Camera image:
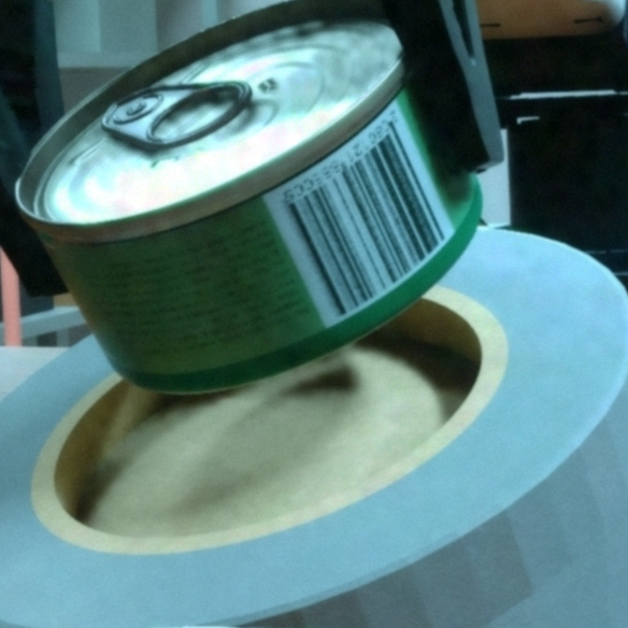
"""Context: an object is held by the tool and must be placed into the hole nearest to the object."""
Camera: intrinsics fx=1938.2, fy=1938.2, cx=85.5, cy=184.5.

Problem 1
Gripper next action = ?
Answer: Tilt the object's tail end 6° to the right and 3° further from the camera, pivoting on its leading end. Shift the object 13.0 mm to the left and 15.4 mm nearer to the camera. Then slide it straight in.
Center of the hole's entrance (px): (261, 404)
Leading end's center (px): (292, 272)
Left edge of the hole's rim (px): (50, 481)
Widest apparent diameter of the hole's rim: 451 px
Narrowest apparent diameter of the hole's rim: 200 px
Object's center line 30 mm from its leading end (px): (222, 131)
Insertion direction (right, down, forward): [0.35, 0.88, 0.31]
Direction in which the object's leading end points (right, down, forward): [0.44, 0.83, 0.34]
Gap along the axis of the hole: 14.7 mm
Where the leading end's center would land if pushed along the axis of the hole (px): (318, 343)
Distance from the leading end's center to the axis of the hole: 20.2 mm
